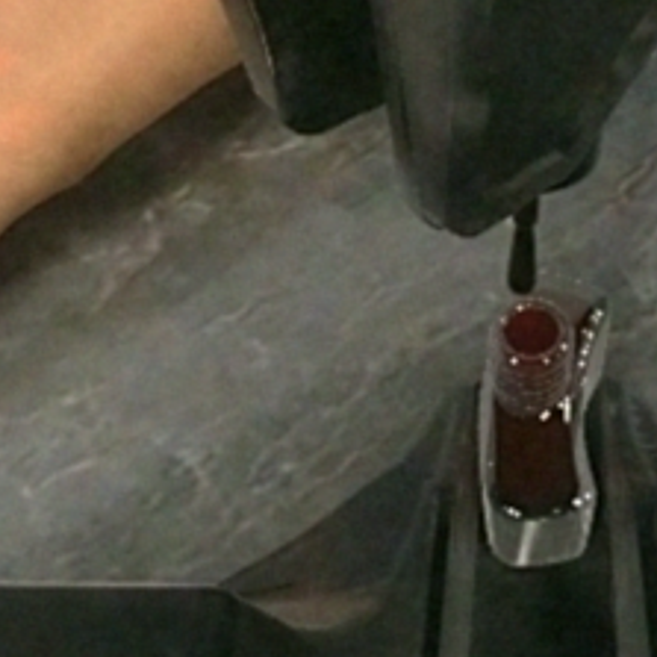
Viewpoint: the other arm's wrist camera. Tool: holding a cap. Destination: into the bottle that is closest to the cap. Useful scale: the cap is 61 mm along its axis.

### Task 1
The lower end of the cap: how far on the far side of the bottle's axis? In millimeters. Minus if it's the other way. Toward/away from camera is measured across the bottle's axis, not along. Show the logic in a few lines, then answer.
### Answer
Lower end at x=521, y=287, bottle at x=531, y=331
Gap along the axis ≈ 8.8 mm
Pushed straight in, it lands at x=523, y=323
Its miss has a component of 7.8 px further from the camera
Scale that way ≈ 6.39 px/mm
Offset = 7.8 / 6.39 = 1.2 mm
So: +1.2
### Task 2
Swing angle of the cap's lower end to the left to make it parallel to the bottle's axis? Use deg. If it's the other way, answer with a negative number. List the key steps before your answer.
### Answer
Lower end at x=521, y=287
10 mm back along its center line: x=523, y=235
If it were straight, that would be at x=518, y=238
The difference has a component of 5.4 px to the right
At about 8.6 px/mm, that's 5.4 / 8.6 = 0.6 mm
Its rear end leans asin(0.6 / 10) = 3° that way, so its lower end points to the left
So: -3
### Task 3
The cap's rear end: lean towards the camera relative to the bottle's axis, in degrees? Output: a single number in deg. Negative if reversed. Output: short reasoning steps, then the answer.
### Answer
If it were straight, the cap would be seen about 34° from end-on
It's seen about 37° from end-on
Its rear end leans 37 - 34 = 3° further from the camera, so its lower end points nearer to the camera
So: -3
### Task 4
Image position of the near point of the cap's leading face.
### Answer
x=521, y=299
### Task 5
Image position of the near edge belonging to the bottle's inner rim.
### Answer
x=532, y=355
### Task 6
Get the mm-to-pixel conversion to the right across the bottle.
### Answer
7.5
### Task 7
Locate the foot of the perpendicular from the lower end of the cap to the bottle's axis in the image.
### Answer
x=529, y=294
